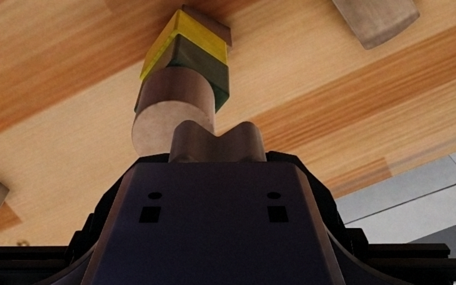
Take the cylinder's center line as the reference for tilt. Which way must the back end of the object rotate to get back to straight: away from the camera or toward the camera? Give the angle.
Away from the camera, 7°
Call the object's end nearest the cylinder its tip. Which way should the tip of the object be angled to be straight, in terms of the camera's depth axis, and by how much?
Toward the camera, 7°
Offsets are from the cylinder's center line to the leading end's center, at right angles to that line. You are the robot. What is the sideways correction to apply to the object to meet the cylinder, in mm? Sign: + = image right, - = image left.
-14.2 mm
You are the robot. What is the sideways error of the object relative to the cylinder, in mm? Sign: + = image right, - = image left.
+14.2 mm
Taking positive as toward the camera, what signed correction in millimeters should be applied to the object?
-6.5 mm
